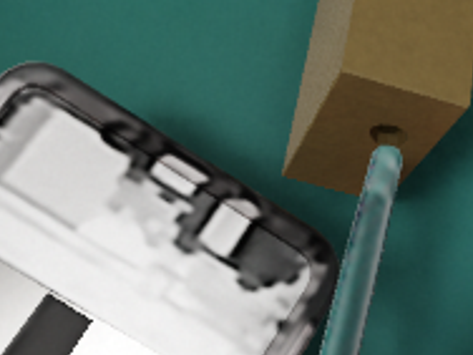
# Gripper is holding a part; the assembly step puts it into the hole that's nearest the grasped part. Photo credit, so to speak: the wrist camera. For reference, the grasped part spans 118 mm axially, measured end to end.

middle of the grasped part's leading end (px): [389, 151]
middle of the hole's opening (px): [389, 136]
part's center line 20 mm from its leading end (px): [363, 258]
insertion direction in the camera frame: [0.15, -0.87, 0.47]
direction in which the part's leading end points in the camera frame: [0.24, -0.89, 0.38]
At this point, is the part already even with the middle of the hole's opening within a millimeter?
no
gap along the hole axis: 8.3 mm
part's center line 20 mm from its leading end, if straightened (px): [374, 256]
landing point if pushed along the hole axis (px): [395, 111]
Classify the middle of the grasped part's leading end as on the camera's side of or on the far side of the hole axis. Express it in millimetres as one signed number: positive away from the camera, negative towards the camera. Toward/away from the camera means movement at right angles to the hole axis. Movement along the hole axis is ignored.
-9.7
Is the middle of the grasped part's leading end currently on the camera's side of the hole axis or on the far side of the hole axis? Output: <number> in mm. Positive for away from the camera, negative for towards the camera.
-9.7
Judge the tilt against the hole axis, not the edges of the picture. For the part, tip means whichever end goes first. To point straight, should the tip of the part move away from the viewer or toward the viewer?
away
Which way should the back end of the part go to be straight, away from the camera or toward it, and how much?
Toward the camera, 6 degrees.
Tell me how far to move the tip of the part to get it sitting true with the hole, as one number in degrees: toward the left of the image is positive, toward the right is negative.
5°
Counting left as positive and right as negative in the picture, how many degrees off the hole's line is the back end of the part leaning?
5°
